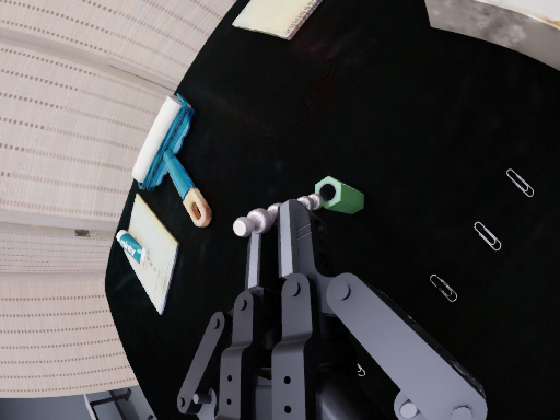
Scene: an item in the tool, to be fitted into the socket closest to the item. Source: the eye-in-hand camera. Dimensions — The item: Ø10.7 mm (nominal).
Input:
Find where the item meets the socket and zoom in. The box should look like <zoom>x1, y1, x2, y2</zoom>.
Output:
<zoom>250, 140, 360, 250</zoom>
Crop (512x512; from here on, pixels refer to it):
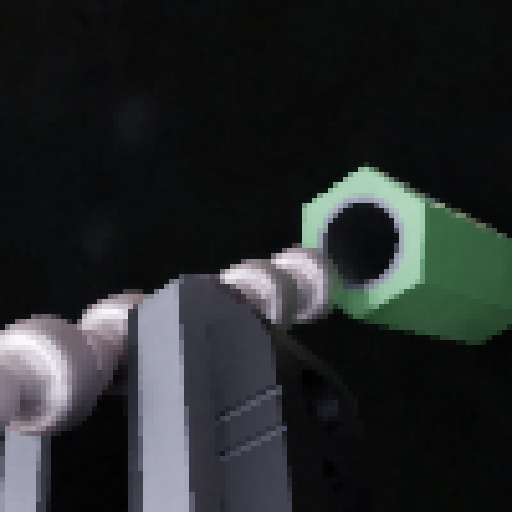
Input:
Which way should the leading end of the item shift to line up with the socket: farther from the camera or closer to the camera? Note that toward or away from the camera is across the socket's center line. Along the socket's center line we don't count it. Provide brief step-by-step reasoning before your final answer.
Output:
Leading end at x=306, y=283, socket at x=360, y=242
Gap along the axis ≈ 3.5 mm
Pushed straight in, it lands at x=317, y=286
Its miss has a component of 29.0 px farther from the camera
Scale that way ≈ 6.29 px/mm
Offset = 29.0 / 6.29 = 4.6 mm
Answer: closer
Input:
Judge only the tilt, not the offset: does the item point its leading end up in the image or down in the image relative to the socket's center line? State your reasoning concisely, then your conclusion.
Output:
Leading end at x=306, y=283
50 mm back along its center line: x=125, y=347
If it were straight, that would be at x=81, y=230
The difference has a component of 98.1 px down in the image
At about 9.64 px/mm, that's 98.1 / 9.64 = 10.2 mm
Its tail end leans asin(10.2 / 50) = 12° that way, so its leading end points up in the image
Answer: up
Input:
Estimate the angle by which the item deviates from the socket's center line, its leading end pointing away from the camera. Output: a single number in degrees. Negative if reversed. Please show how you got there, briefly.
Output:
Leading end at x=306, y=283
50 mm back along its center line: x=125, y=347
If it were straight, that would be at x=81, y=230
The difference has a component of 63.7 px closer to the camera
At about 7.68 px/mm, that's 63.7 / 7.68 = 8.3 mm
Its tail end leans asin(8.3 / 50) = 10° that way, so its leading end points farther from the camera
Answer: 10
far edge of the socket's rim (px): x=325, y=232
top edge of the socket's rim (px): x=372, y=202
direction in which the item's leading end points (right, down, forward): [0.49, -0.16, 0.85]
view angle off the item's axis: 23 deg
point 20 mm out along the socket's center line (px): x=293, y=219
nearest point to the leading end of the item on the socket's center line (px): x=350, y=238
